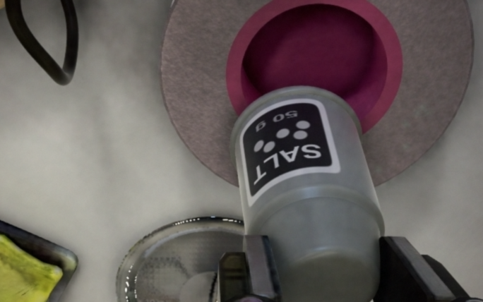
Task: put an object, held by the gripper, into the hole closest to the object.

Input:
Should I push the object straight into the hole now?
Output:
Not yet. Tilt the object's tail end 5 deg toward the camera, pivoting on its leading end. Move the object 10 mm right and 22 mm toward the camera. Then push it straight in.
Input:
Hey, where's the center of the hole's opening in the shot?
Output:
[313, 75]
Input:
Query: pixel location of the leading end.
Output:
[294, 141]
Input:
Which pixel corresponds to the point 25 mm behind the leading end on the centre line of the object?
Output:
[303, 184]
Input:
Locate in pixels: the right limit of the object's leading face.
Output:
[359, 127]
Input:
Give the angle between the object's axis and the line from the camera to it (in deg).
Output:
34 deg
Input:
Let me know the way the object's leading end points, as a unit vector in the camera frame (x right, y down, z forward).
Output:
[-0.01, -0.59, 0.81]
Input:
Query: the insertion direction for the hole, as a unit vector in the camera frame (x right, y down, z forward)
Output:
[0.04, -0.53, 0.85]
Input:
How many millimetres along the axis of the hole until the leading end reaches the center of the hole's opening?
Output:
3 mm
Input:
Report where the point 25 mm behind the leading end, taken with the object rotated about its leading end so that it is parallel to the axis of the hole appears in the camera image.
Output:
[300, 179]
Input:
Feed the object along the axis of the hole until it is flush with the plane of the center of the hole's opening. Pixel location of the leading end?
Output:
[294, 136]
